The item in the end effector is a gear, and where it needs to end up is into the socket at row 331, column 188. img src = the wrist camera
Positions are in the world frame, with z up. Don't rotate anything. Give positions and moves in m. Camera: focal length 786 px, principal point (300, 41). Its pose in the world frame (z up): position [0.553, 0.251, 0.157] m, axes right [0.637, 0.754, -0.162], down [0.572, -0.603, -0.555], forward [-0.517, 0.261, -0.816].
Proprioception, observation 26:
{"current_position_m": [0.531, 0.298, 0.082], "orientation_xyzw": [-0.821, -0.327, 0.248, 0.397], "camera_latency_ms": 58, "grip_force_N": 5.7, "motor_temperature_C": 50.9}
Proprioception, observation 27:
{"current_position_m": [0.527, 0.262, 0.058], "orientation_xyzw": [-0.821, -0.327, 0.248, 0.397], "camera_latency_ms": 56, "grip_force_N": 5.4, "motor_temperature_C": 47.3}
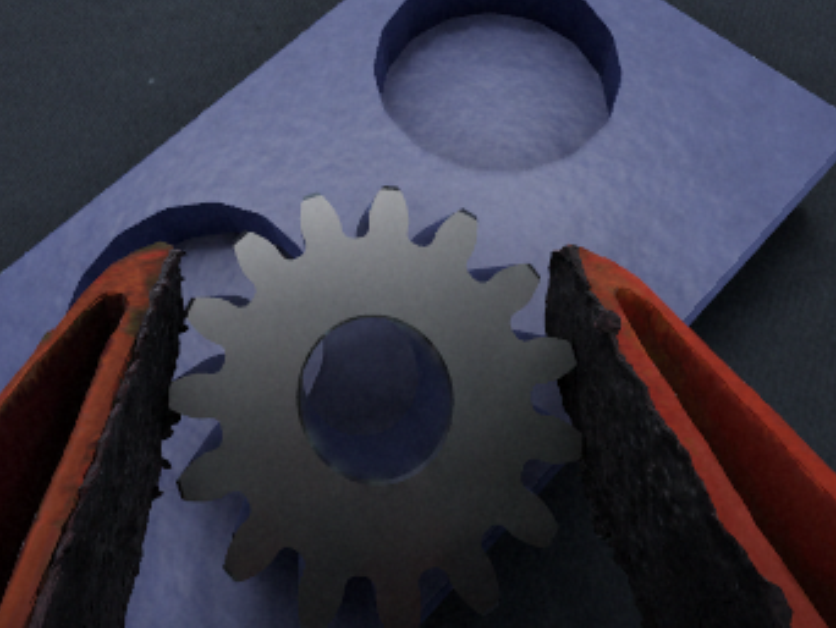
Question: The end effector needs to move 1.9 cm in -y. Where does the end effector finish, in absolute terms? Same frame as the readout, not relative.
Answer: [0.527, 0.243, 0.058]
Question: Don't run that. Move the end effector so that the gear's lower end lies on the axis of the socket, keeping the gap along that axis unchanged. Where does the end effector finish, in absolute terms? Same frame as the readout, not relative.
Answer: [0.501, 0.247, 0.058]
